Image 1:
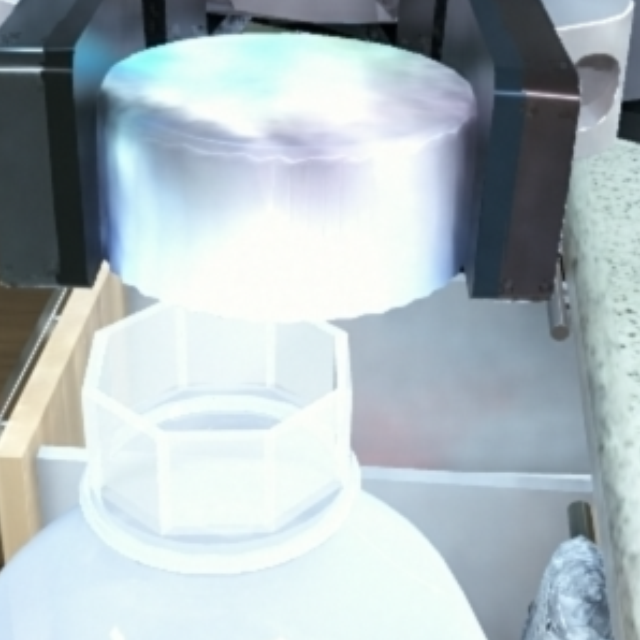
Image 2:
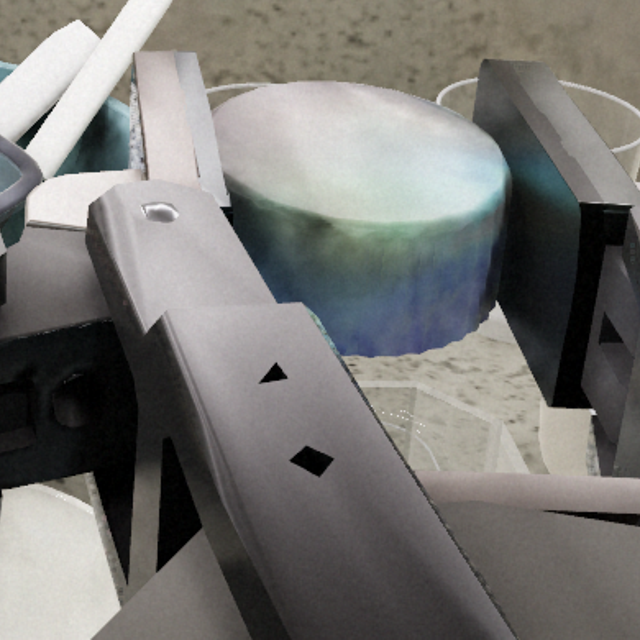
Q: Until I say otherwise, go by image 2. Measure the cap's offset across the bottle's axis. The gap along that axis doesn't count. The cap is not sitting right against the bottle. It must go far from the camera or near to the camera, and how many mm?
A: Near to the camera, by 5 mm.
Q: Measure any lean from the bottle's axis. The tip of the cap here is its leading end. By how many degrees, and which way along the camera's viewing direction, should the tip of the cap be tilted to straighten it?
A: 4° toward the camera
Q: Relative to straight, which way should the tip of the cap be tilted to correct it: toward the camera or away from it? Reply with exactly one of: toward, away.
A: toward
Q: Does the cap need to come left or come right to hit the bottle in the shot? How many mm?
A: Right, 8 mm
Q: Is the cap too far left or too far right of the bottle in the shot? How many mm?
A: Left, 8 mm
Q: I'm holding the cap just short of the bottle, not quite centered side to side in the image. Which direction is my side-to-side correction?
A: Rightward.
